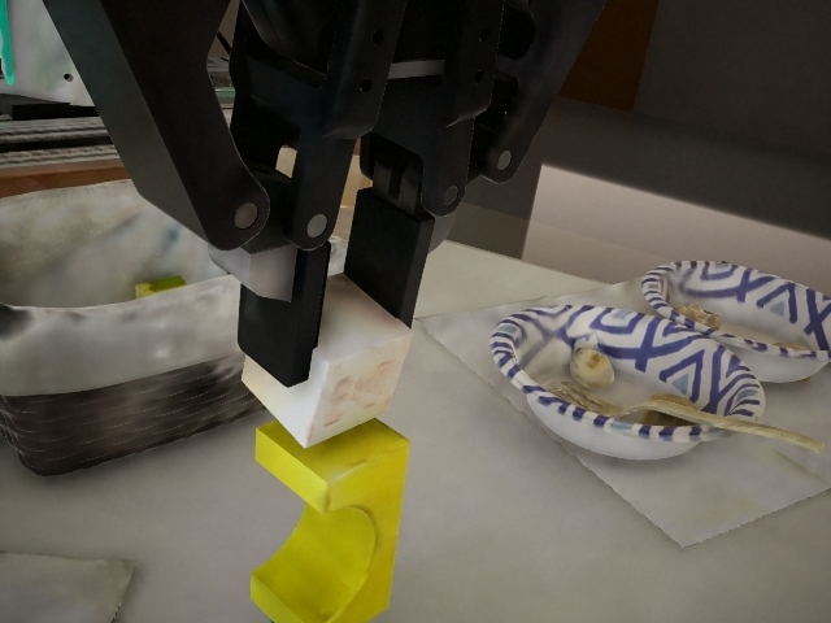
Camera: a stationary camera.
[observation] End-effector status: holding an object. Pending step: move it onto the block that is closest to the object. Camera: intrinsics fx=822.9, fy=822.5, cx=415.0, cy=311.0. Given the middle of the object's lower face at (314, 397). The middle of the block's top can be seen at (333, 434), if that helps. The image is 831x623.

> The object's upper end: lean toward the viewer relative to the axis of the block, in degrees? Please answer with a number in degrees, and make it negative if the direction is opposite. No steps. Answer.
10
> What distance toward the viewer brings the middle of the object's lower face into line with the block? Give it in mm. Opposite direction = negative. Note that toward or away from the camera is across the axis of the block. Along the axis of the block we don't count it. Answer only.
6
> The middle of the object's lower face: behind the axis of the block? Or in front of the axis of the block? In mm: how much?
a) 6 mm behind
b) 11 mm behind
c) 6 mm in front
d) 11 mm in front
a
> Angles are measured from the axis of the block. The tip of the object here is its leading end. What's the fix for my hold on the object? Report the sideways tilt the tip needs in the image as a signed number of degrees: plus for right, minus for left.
9°
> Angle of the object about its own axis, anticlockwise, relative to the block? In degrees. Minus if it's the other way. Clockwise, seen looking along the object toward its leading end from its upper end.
0
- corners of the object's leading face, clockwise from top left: (239, 380), (322, 351), (387, 413), (304, 450)
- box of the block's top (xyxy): [254, 393, 411, 482]
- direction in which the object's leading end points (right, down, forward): [-0.27, 0.79, 0.56]
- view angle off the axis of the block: 56°
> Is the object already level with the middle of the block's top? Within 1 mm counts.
no
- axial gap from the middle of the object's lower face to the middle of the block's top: 8 mm
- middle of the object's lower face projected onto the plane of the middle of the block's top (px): (312, 421)
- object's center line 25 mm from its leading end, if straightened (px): (320, 313)
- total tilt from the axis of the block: 13°
